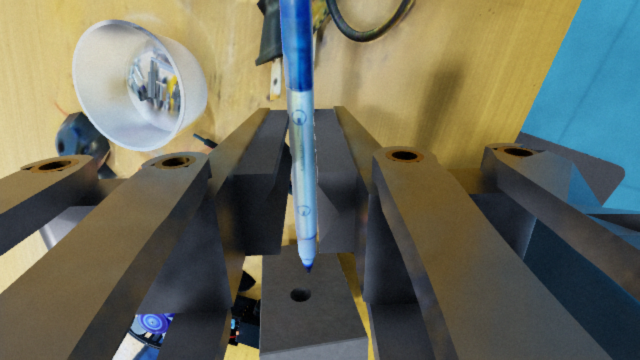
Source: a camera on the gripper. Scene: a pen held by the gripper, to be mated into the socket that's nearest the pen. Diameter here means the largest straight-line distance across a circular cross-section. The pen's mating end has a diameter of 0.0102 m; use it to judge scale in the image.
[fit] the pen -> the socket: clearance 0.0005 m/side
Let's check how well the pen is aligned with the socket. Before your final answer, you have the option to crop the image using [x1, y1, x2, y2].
[250, 230, 360, 340]
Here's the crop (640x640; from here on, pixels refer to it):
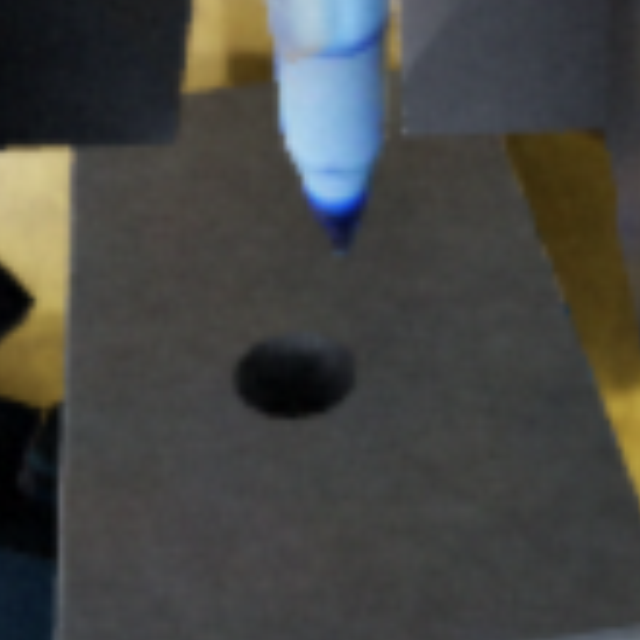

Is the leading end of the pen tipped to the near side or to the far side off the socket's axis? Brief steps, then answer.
Leading end at (342, 253)
20 mm back along its center line: (334, 90)
If it were straight, that would be at (332, 55)
The difference has a component of 29.6 px to the near side
At about 6.34 px/mm, that's 29.6 / 6.34 = 4.7 mm
Its tail end leans asin(4.7 / 20) = 14° that way, so its leading end points to the far side
So: Far side

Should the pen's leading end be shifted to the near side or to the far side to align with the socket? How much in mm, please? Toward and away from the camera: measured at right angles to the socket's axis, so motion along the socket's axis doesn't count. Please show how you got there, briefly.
Leading end at (342, 253), socket at (295, 374)
Gap along the axis ≈ 12.0 mm
Pushed straight in, it lands at (348, 363)
Its miss has a component of 5.9 px to the far side
Scale that way ≈ 7.59 px/mm
Offset = 5.9 / 7.59 = 0.8 mm
So: Near side, 0.8 mm
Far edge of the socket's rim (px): (294, 332)
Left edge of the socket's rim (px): (233, 379)
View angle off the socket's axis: 50°
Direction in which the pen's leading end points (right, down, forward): [0.01, 0.84, 0.55]
